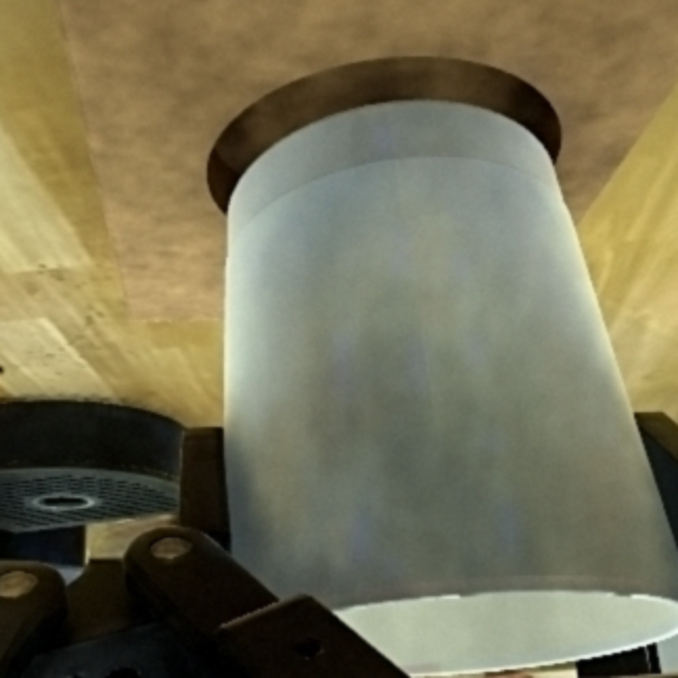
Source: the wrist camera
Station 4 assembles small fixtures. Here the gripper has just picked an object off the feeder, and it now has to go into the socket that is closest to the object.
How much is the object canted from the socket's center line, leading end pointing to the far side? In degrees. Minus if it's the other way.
5
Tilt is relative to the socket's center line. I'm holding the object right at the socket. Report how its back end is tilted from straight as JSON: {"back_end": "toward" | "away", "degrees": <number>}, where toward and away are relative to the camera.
{"back_end": "toward", "degrees": 5}
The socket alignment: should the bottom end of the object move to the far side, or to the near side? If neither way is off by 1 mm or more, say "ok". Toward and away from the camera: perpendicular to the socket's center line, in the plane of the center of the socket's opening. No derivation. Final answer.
near side
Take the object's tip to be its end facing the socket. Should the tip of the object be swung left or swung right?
It should be swung right.
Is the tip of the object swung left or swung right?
It's swung left.
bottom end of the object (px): [386, 207]
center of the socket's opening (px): [379, 172]
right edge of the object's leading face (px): [552, 182]
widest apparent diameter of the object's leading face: 329 px
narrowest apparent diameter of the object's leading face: 188 px
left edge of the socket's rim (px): [210, 194]
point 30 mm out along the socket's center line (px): [394, 310]
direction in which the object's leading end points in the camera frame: [-0.04, -0.88, 0.47]
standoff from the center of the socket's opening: 0.006 m
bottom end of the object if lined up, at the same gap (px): [382, 196]
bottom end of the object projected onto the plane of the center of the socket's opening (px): [384, 183]
